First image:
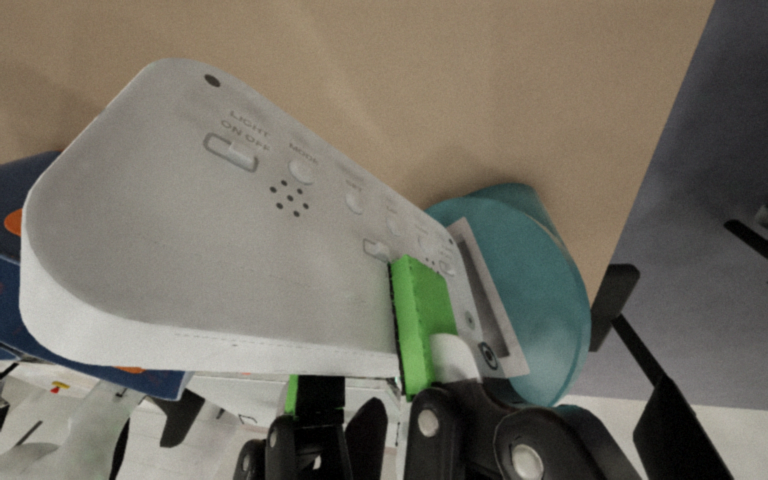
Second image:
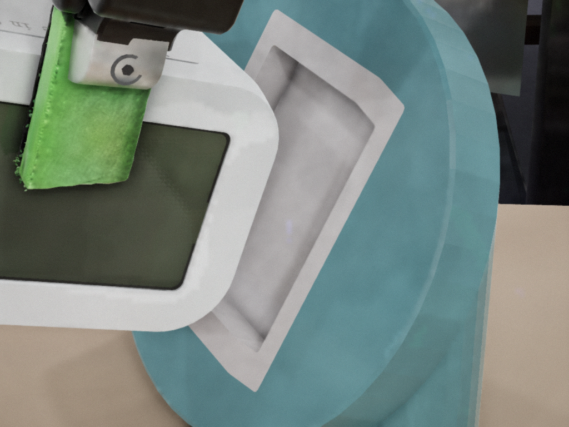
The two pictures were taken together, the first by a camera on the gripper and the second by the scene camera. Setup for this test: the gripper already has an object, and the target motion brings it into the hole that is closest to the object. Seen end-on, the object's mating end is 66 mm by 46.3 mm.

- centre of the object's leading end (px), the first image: x=435, y=303
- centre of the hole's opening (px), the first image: x=447, y=302
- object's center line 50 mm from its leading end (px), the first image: x=370, y=280
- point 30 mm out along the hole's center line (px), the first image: x=413, y=302
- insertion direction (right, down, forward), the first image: [0.75, 0.17, 0.64]
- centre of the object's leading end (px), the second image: x=223, y=178
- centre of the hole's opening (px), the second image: x=264, y=196
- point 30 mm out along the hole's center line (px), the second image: x=173, y=173
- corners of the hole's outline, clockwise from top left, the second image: x=273, y=41, x=378, y=119, x=255, y=359, x=166, y=262
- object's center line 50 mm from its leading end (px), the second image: x=37, y=156
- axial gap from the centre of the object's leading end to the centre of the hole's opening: 13.8 mm
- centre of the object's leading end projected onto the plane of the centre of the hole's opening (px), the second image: x=263, y=188
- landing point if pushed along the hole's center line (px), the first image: x=450, y=304

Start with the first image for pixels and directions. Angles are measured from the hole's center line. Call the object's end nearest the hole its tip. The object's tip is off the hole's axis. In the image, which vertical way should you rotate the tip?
Up

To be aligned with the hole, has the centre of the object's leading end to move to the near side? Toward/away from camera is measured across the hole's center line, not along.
no

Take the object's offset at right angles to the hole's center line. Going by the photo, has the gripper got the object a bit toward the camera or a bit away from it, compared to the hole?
A bit toward the camera, 2.0 mm.

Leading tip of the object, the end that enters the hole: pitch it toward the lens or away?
Toward the lens

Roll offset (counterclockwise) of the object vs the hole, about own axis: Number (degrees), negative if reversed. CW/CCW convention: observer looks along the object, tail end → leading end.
-1
